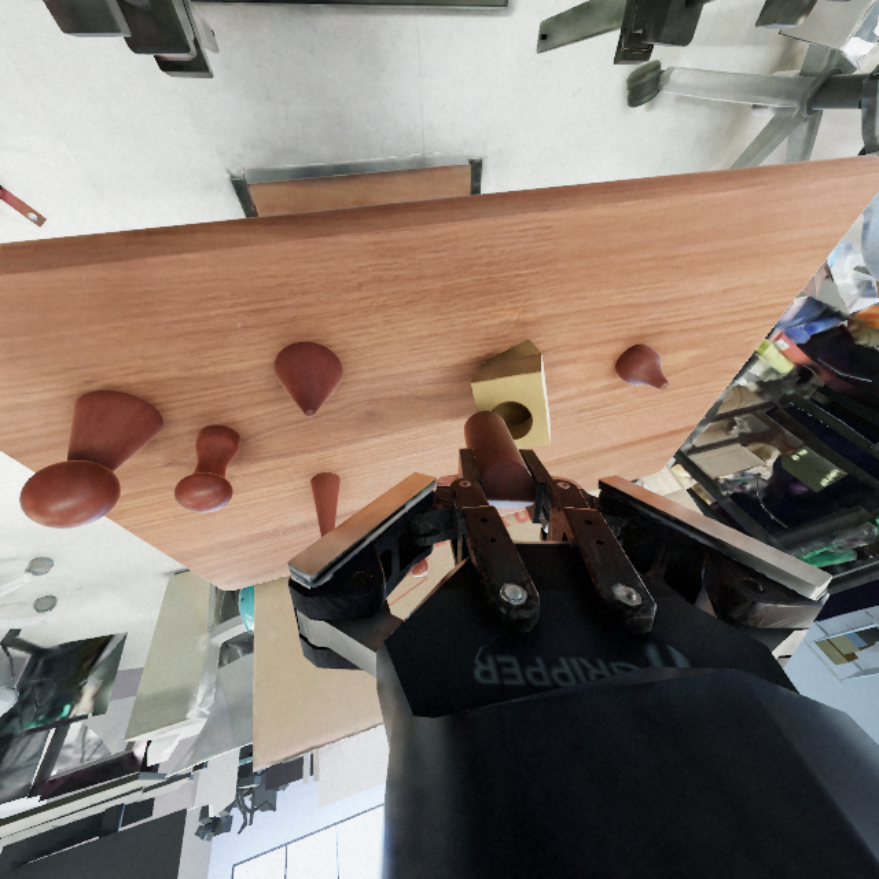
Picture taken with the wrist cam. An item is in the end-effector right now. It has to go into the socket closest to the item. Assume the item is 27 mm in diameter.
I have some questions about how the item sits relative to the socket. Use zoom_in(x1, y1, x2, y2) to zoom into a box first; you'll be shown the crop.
zoom_in(370, 360, 570, 560)
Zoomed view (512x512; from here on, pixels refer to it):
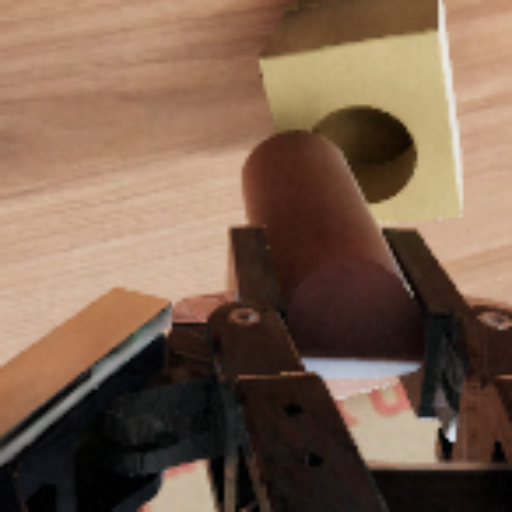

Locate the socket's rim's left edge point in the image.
[305, 143]

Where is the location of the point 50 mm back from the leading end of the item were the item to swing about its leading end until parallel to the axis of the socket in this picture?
[255, 294]

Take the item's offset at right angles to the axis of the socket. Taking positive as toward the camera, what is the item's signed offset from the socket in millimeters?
-7.1 mm

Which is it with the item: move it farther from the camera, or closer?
Move it closer to the camera, 7.1 mm.

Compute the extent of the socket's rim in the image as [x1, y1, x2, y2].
[304, 106, 416, 205]

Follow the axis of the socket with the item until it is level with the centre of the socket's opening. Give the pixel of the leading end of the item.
[298, 167]

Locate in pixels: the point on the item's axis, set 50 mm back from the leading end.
[327, 282]

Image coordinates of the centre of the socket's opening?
[359, 157]

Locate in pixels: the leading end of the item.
[293, 179]

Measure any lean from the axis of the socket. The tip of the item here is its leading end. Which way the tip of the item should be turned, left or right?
It should be turned to the right.

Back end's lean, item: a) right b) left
a

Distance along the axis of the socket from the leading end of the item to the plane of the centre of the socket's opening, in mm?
7.0 mm

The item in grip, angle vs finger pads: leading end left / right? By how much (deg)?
Left, 1°

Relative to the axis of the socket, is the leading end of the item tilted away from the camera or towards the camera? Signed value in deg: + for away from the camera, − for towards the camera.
7

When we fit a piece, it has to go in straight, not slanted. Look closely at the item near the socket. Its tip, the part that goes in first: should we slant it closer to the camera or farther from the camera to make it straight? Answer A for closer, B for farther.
A
